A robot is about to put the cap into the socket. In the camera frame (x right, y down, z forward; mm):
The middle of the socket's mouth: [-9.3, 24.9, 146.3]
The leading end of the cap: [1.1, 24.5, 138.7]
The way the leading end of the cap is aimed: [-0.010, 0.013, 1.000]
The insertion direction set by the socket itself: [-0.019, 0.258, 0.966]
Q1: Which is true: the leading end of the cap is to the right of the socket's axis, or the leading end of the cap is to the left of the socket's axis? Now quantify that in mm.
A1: right, 10 mm
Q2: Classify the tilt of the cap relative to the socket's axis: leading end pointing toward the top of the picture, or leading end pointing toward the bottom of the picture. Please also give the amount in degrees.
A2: up, 14°
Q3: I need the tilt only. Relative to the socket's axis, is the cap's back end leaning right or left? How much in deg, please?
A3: 0°
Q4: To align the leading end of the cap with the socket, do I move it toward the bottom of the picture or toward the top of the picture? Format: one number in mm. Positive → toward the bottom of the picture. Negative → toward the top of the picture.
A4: -2
